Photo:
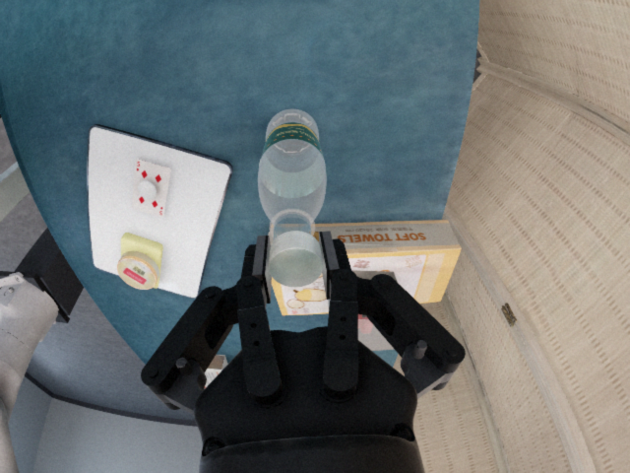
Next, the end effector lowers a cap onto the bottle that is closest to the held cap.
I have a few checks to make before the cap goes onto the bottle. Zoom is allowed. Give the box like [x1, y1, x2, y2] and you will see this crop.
[260, 180, 360, 280]
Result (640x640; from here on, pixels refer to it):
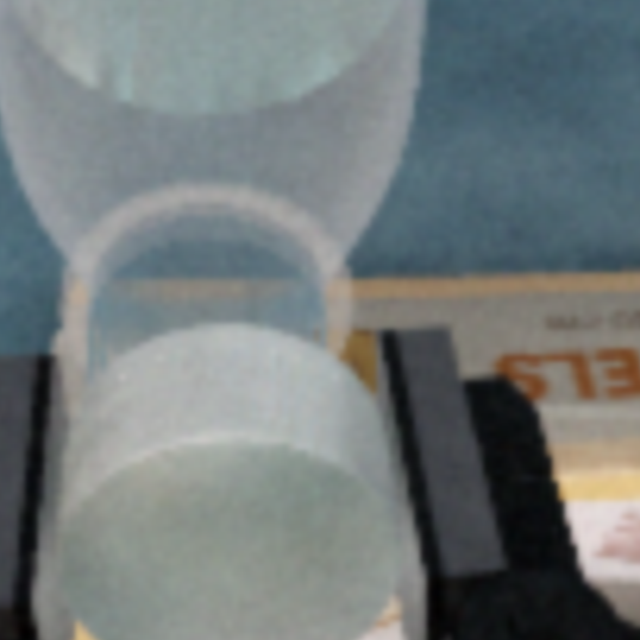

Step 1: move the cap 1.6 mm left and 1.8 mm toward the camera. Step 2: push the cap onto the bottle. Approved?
No. That move goes the wrong way. Move the cap 1.6 mm left and 1.8 mm away from the camera. Then guide it straight on.

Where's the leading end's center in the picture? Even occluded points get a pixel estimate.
[225, 452]

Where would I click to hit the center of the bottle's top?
[208, 418]

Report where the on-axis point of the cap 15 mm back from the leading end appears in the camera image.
[230, 561]

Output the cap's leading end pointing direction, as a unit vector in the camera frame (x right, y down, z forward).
[-0.07, -0.61, 0.79]

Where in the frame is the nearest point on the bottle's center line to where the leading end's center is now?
[209, 467]

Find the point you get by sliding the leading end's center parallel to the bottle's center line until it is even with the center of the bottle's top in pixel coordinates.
[224, 403]

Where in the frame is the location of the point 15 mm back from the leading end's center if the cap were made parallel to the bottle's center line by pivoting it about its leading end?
[229, 564]
